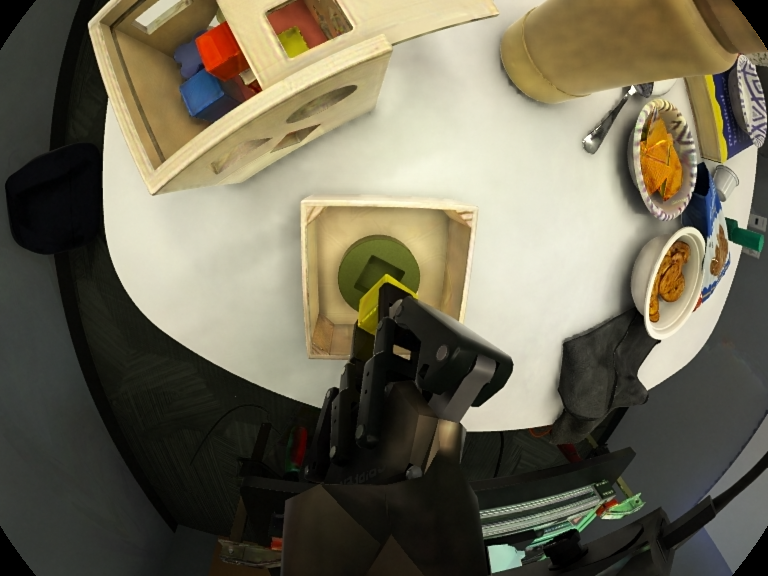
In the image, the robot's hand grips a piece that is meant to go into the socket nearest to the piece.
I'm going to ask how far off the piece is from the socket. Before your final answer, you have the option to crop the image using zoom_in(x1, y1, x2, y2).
zoom_in(280, 180, 430, 330)
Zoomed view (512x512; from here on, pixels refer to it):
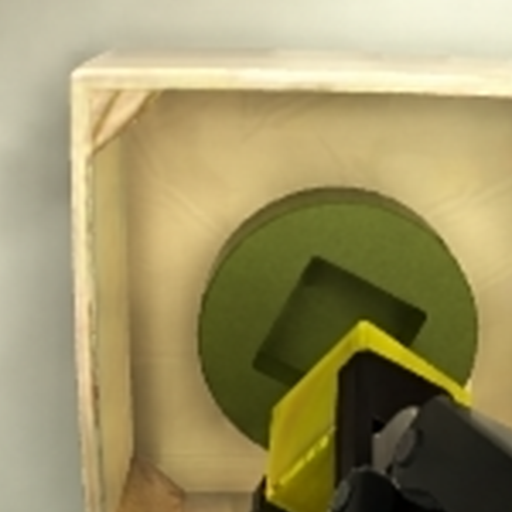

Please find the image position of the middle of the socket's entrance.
(339,340)

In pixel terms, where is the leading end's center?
(371,402)

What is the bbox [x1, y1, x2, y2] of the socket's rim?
[249, 252, 429, 423]

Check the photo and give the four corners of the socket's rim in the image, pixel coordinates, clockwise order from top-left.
(313,252), (429,314), (363,423), (249,366)

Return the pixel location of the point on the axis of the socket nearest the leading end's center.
(357,427)

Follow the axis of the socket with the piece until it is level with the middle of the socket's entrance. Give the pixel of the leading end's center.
(350,319)

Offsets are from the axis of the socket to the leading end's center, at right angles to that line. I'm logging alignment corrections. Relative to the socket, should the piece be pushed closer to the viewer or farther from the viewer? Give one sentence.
It should be pushed farther from the viewer.

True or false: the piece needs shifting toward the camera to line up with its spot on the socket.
False

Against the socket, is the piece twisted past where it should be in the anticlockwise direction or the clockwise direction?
clockwise

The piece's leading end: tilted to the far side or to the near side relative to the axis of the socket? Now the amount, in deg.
near side, 13 degrees

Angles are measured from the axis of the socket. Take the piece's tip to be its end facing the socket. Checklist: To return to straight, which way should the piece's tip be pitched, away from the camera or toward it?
The tip should be pitched 13° away from the camera.

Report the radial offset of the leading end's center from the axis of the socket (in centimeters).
0.6 cm

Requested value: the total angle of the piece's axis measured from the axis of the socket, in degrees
15 degrees
